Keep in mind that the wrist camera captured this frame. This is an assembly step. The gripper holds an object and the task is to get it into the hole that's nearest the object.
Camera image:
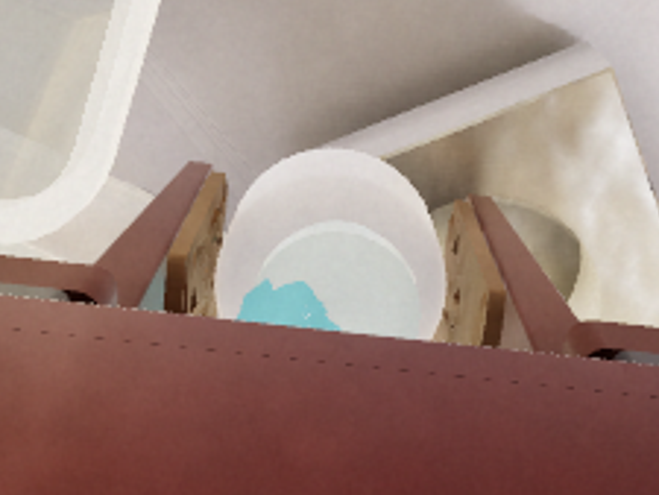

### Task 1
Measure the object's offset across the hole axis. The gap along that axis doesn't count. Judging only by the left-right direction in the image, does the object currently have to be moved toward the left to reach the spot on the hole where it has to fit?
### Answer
No
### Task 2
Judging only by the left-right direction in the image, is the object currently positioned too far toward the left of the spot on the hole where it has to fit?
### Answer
Yes
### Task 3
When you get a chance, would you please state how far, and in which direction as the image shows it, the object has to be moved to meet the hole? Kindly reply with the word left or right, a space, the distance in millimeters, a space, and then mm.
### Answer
right 24.1 mm
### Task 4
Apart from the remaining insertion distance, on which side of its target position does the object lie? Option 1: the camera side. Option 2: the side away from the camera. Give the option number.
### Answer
1
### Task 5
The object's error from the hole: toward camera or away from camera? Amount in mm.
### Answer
Toward camera, 8.8 mm.
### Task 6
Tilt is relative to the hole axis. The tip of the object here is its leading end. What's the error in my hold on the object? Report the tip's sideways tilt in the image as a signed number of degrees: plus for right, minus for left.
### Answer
-4°
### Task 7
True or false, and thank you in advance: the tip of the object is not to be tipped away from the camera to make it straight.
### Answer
True
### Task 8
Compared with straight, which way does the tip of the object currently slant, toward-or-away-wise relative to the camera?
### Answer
Away from the camera
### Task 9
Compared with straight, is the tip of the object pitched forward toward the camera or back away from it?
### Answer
The tip is pitched back away from the camera.
